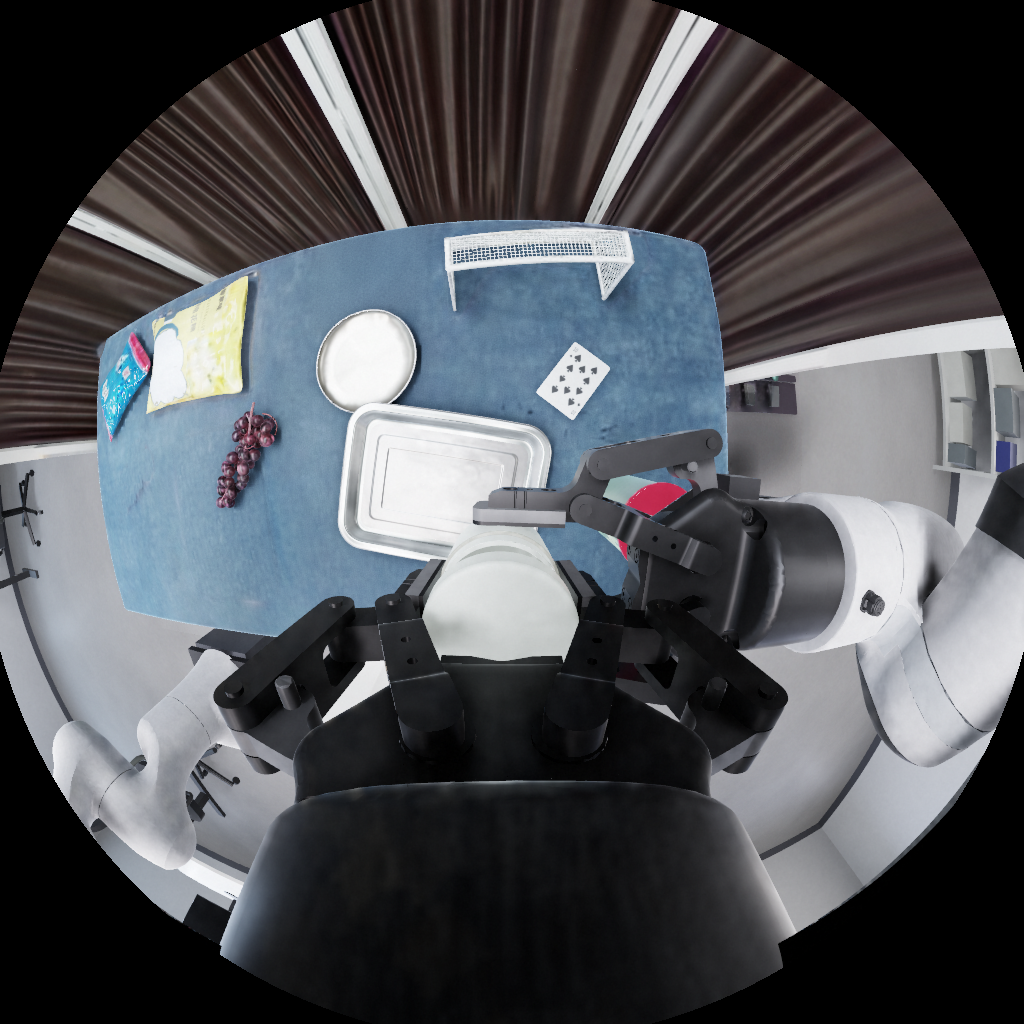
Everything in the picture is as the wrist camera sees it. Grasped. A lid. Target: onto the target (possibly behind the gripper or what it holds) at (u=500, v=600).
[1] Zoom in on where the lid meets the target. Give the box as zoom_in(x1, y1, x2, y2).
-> zoom_in(400, 530, 650, 780)
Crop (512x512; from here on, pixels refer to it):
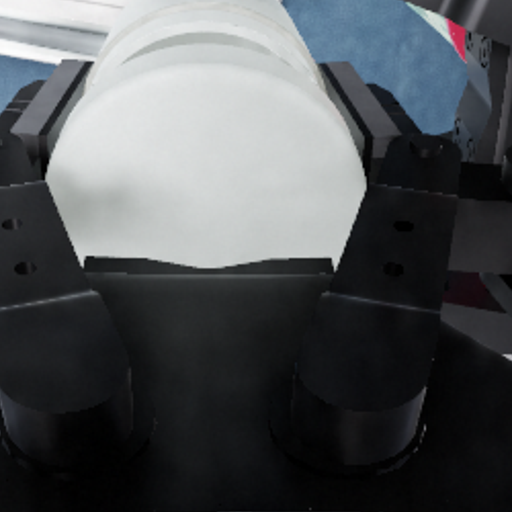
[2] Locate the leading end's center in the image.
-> (205, 186)
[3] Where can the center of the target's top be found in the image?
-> (205, 144)
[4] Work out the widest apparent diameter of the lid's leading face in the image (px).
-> 303
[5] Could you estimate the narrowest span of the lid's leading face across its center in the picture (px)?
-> 260
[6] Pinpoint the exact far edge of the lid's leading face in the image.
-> (207, 304)
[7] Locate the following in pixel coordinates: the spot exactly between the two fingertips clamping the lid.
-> (205, 109)
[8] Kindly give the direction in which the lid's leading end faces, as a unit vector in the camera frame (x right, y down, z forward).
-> [-0.03, -0.22, 0.97]
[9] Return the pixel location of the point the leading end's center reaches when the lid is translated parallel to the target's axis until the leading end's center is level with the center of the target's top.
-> (205, 172)
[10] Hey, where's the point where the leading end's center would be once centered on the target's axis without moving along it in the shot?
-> (205, 157)
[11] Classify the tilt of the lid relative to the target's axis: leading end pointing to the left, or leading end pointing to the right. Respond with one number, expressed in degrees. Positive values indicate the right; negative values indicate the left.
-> 0
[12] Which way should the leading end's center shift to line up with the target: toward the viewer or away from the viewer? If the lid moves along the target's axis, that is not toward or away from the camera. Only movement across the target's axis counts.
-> toward
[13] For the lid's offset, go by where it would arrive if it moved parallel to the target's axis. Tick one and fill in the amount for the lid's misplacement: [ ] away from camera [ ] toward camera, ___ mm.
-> Away from camera, 5.7 mm
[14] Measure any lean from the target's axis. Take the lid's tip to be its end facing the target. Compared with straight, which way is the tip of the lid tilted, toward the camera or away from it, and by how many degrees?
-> Toward the camera, 3°
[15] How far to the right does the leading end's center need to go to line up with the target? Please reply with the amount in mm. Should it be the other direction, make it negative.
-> 0.0
